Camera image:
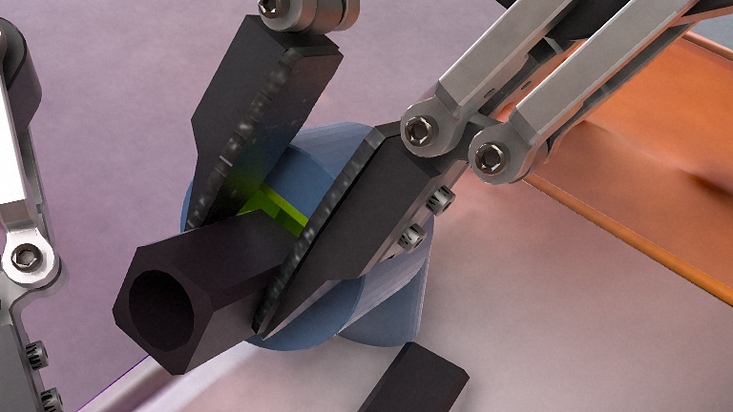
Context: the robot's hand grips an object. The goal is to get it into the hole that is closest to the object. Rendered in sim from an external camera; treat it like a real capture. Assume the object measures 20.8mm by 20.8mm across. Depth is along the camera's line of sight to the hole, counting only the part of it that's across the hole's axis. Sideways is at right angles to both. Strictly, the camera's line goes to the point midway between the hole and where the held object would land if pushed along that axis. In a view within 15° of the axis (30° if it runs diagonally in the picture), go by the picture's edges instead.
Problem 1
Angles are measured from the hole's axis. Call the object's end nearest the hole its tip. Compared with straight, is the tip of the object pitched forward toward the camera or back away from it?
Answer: The tip is pitched forward toward the camera.
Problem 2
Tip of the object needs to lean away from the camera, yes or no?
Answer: Yes
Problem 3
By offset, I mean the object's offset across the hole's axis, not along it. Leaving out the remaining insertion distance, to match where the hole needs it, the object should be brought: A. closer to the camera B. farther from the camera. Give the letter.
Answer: B
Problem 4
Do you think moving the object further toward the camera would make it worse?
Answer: Yes
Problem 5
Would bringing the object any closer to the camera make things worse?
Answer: Yes
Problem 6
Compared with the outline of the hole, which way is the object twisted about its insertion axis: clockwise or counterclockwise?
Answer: It's twisted counterclockwise.
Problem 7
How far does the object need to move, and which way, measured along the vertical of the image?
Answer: 3.6 mm toward the top
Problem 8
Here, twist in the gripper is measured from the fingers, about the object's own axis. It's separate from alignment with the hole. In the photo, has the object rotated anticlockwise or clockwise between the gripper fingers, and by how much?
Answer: It has rotated 7° anticlockwise between the fingers.
